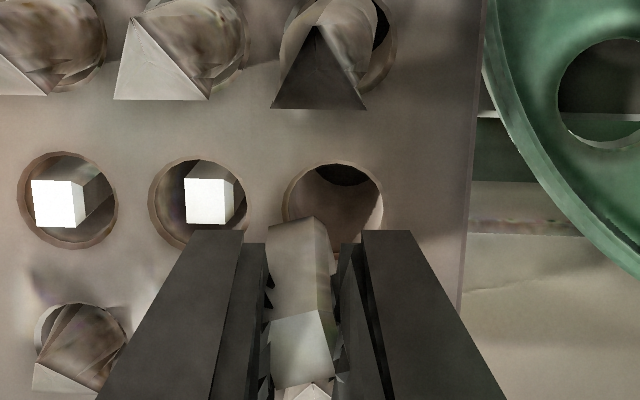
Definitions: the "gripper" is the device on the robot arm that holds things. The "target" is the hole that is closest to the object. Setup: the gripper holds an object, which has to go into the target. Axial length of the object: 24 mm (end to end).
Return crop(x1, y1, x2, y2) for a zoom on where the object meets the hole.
crop(150, 40, 510, 400)
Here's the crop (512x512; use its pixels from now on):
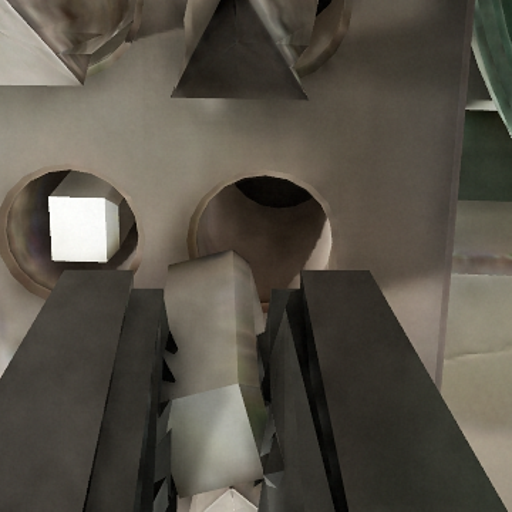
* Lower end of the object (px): (217, 291)
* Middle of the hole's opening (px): (263, 243)
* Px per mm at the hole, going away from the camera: 10.9
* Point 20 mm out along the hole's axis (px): (245, 339)
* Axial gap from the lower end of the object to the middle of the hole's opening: 12.1 mm
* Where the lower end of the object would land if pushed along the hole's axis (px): (231, 238)
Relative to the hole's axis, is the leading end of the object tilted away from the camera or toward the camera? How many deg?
3 degrees away
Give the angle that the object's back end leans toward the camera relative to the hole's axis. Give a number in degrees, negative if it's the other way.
3
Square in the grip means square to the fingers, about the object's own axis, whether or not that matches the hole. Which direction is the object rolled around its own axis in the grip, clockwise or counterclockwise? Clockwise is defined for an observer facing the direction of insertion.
Counterclockwise
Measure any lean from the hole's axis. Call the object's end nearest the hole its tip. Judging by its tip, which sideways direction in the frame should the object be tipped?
Right
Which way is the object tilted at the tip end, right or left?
Left
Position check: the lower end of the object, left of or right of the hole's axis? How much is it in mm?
2.8 mm left
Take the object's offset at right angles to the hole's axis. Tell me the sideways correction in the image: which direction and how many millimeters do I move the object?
Right, 2.8 mm
